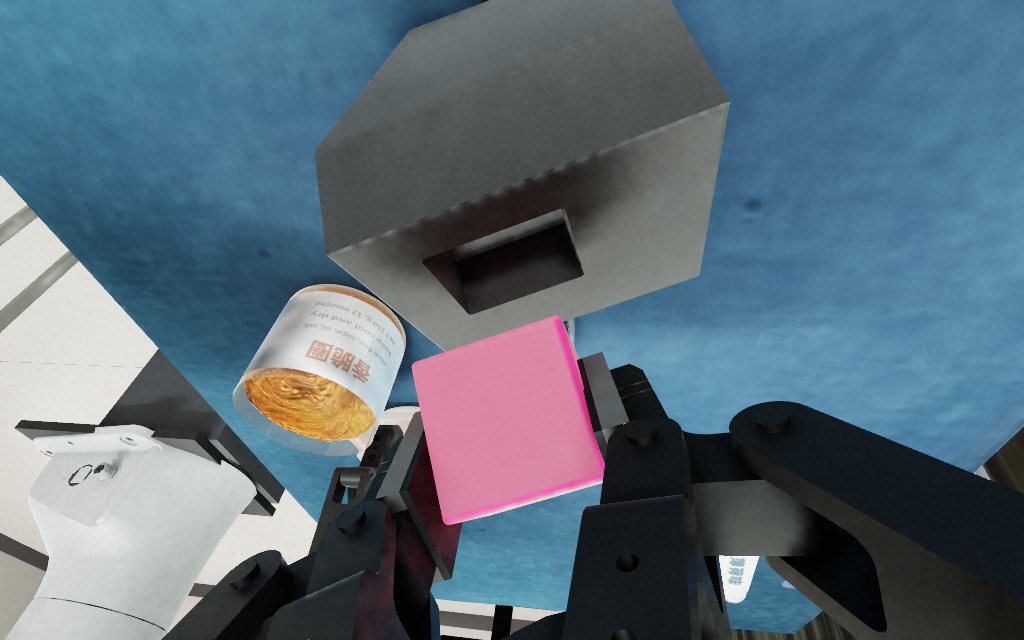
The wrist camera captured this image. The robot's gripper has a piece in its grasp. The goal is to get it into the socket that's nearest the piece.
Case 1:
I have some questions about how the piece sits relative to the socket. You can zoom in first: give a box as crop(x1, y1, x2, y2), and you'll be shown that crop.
crop(240, 140, 700, 600)
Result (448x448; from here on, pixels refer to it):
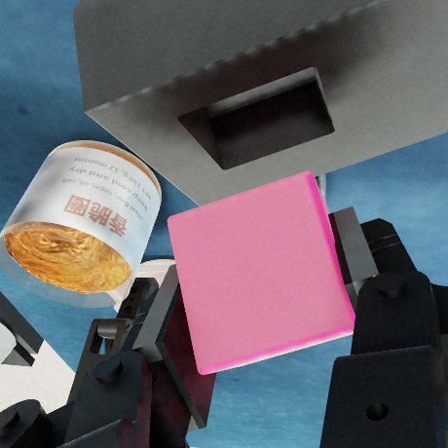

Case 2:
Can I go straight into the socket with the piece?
Not yet. Tilt the piece's rear end 4 degrees towards the camera, pivoting on its leading end. Shift the piece 8.7 mm right and 8.3 mm away from the camera. Then guide it straight in.

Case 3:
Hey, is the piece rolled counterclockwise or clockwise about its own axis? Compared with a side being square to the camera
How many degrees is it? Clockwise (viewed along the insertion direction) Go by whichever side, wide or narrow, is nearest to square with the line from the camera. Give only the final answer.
Counterclockwise, 10 degrees

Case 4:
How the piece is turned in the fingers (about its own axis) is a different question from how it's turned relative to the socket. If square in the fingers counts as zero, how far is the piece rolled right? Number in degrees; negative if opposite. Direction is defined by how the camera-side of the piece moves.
1
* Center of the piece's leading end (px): [254, 210]
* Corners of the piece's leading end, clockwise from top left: [164, 216], [310, 167], [327, 205], [212, 242]
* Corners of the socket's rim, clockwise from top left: [175, 117], [316, 65], [335, 132], [223, 170]
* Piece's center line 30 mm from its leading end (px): [286, 325]
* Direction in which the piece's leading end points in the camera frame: [-0.26, -0.90, 0.34]
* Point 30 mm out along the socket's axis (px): [289, 216]
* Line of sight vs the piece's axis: 73 degrees
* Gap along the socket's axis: 28.8 mm
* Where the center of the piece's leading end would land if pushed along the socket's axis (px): [231, 119]
